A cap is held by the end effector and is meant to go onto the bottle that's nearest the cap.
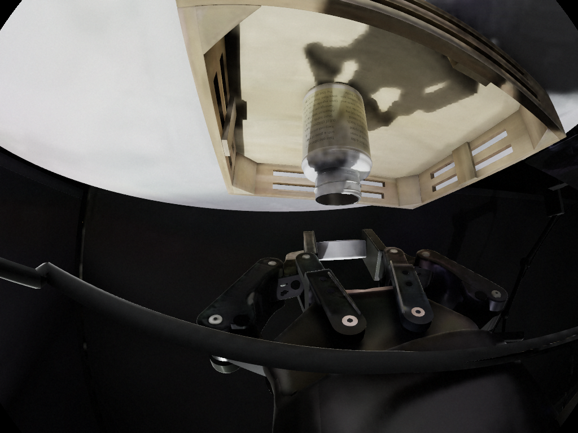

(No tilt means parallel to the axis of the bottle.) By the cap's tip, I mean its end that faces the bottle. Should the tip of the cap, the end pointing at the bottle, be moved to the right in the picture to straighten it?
Yes

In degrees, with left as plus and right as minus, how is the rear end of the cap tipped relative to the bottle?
-3.0°

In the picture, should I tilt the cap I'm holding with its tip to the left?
No
